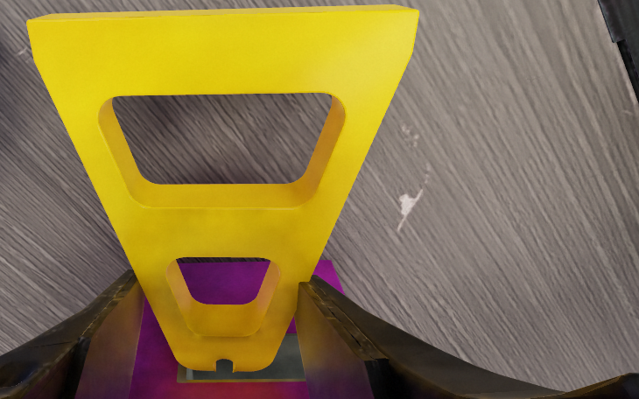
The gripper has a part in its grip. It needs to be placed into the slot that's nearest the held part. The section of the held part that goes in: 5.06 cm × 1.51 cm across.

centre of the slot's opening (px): (258, 356)
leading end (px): (224, 354)
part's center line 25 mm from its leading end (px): (223, 305)
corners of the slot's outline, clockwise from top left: (189, 337), (324, 335), (337, 378), (185, 379)
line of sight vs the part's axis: 39°
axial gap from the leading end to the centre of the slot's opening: 2 mm
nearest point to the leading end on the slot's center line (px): (258, 353)
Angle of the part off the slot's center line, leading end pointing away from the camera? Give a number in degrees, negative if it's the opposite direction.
1
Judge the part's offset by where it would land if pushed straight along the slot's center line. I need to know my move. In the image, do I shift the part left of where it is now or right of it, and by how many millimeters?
Right of it, 13 mm
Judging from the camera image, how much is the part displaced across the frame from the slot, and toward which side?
13 mm toward the left
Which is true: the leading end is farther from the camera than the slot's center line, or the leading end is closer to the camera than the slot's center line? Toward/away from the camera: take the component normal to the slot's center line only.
closer
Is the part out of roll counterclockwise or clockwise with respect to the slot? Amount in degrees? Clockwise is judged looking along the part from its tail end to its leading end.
1° clockwise
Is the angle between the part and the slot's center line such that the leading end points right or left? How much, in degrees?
1° left
